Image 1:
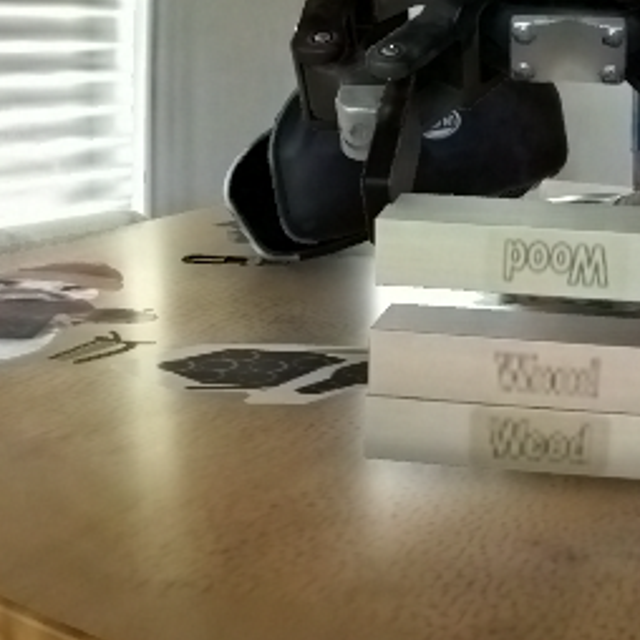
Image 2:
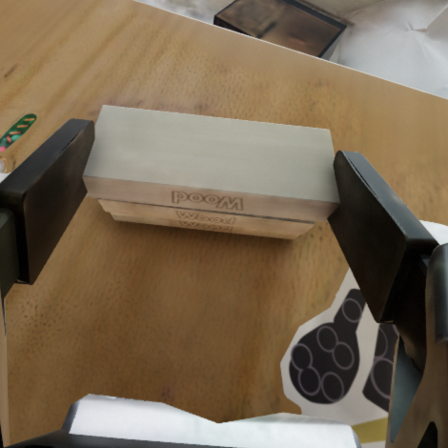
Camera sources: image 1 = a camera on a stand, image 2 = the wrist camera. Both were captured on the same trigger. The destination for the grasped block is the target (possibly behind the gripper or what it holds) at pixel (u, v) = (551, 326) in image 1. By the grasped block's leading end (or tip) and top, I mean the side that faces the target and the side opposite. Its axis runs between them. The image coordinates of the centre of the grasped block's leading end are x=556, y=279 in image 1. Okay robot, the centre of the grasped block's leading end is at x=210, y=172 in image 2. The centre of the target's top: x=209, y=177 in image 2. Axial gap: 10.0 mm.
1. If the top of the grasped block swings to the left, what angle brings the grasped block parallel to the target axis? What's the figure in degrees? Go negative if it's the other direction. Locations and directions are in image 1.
-0.1
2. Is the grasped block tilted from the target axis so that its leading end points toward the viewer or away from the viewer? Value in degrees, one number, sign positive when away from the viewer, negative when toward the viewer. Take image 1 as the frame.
4.9
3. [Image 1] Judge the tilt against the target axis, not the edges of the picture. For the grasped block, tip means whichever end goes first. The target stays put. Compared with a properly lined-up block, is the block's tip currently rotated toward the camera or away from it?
The tip is rotated 4.9° away from the camera.
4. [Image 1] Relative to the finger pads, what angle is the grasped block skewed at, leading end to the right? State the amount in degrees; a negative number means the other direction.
-1.0
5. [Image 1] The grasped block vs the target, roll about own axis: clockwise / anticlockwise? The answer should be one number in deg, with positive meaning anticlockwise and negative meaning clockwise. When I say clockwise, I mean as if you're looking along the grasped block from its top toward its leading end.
0.6
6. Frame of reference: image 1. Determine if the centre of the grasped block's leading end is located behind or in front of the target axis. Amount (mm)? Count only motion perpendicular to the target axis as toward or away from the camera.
behind, 2.3 mm
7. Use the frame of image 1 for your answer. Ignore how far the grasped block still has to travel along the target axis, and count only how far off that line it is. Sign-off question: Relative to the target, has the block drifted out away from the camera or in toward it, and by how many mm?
Out away from the camera, 2.3 mm
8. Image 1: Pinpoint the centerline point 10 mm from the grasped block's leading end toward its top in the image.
x=559, y=234
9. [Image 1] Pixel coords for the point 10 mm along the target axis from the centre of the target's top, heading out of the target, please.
x=554, y=281
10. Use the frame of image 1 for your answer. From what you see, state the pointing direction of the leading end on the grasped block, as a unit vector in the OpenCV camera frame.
[-0.03, 0.95, 0.31]
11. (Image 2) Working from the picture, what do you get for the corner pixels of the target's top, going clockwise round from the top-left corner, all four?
x=114, y=135, x=310, y=158, x=316, y=225, x=95, y=199
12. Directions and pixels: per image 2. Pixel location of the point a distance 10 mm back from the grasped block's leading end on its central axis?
x=212, y=157
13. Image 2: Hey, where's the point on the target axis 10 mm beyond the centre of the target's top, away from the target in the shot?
x=211, y=166
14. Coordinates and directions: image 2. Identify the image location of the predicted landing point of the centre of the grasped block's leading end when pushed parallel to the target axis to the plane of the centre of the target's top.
x=208, y=183
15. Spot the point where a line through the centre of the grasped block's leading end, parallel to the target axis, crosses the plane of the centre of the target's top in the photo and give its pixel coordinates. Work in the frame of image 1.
x=553, y=323
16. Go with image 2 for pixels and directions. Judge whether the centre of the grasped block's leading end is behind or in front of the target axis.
in front
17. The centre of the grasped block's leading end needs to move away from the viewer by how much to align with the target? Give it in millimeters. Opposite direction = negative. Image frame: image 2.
2.3
